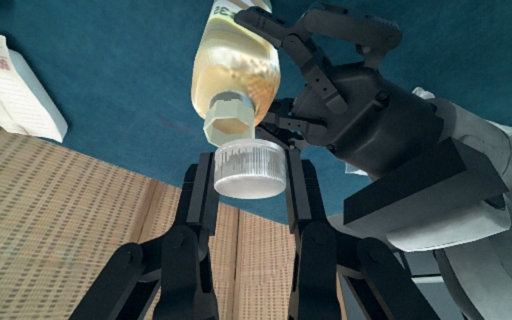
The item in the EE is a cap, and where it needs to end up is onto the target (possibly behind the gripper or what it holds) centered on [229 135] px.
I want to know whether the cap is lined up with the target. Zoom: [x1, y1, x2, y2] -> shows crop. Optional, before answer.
[160, 70, 310, 220]
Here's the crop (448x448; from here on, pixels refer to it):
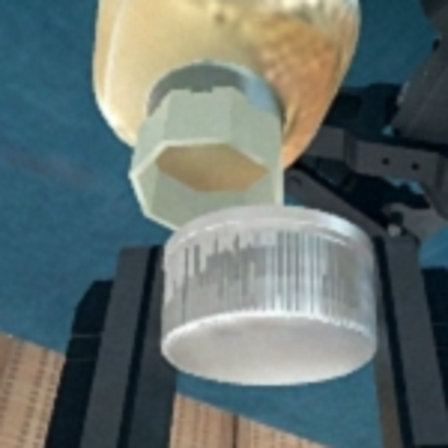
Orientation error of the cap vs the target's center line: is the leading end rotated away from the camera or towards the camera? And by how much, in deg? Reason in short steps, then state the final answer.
Leading end at (269, 260)
10 mm back along its center line: (269, 312)
If it were straight, that would be at (268, 308)
The difference has a component of 4.6 px away from the camera
At about 3.12 px/mm, that's 4.6 / 3.12 = 1.5 mm
Its back end leans asin(1.5 / 10) = 9° that way, so its leading end points towards the camera
Answer: Towards, 9°
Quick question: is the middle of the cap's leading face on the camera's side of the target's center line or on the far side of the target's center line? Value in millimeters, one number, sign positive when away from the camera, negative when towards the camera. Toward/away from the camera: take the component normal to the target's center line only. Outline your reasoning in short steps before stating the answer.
Leading end at (269, 260), target at (207, 194)
Gap along the axis ≈ 19.0 mm
Pushed straight on, it lands at (271, 181)
Its miss has a component of 17.1 px towards the camera
Scale that way ≈ 3.47 px/mm
Offset = 17.1 / 3.47 = 4.9 mm
Answer: -4.9
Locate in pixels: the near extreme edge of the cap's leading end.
(280, 203)
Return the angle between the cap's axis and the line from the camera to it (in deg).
62°
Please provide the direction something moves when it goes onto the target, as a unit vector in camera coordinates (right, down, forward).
[0.00, -0.82, 0.58]
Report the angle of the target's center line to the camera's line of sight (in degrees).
48°
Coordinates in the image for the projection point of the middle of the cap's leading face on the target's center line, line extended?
(199, 271)
